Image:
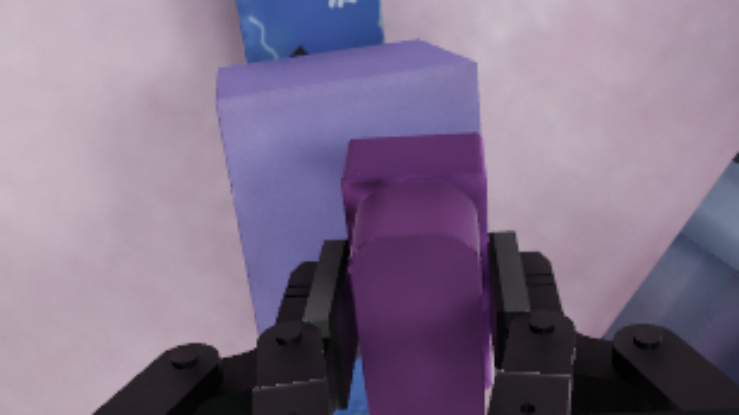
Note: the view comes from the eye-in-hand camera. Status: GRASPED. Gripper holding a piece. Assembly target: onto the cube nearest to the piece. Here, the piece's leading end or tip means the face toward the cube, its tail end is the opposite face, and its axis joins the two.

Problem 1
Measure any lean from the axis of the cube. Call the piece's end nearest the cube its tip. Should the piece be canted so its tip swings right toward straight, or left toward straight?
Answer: Left

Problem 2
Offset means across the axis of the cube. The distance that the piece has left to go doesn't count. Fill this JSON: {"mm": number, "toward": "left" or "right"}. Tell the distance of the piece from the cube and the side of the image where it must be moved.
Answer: {"mm": 9.1, "toward": "left"}

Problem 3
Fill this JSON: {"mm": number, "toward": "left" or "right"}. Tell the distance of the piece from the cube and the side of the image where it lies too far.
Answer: {"mm": 9.1, "toward": "right"}

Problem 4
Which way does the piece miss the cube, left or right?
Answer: right

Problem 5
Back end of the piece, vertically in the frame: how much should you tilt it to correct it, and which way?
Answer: 16°, up

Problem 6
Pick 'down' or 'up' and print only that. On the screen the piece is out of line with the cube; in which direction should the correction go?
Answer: up

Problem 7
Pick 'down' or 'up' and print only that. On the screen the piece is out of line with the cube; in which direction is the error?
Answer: down
